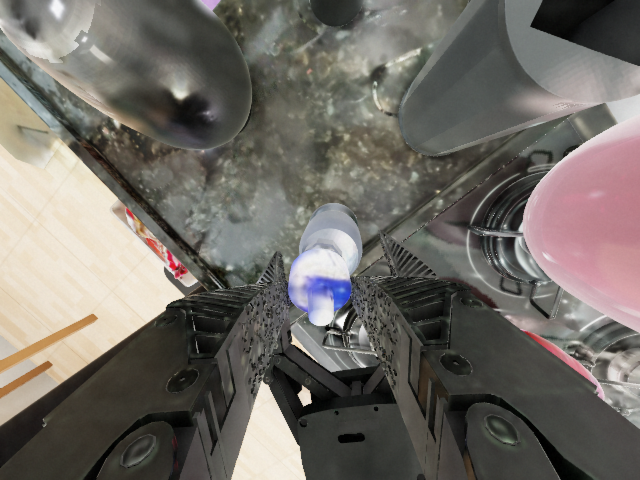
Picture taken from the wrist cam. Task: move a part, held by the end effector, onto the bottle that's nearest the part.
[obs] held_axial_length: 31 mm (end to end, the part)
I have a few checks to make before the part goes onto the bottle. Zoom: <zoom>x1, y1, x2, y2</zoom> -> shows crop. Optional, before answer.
<zoom>260, 220, 380, 340</zoom>
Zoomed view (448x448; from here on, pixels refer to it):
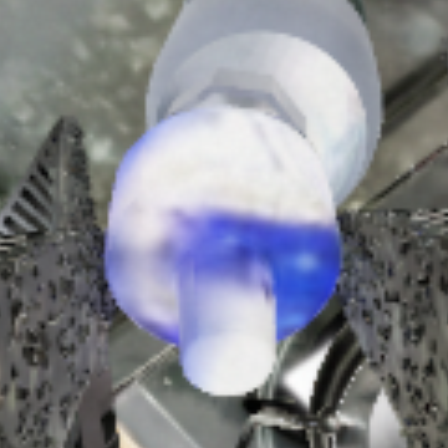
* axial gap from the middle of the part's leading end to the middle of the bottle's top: 17.4 mm
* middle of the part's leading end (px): (221, 198)
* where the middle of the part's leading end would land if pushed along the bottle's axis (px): (229, 158)
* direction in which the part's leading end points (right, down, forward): [-0.03, -0.43, 0.90]

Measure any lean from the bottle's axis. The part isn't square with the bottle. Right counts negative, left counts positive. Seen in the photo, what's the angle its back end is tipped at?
-8.5°

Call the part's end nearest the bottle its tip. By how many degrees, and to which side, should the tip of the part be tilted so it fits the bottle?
8.5° to the right
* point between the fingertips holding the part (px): (222, 218)

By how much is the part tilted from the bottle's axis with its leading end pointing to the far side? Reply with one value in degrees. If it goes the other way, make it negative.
-11.5

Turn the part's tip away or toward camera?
away
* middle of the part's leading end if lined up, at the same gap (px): (223, 197)
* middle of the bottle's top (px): (232, 157)
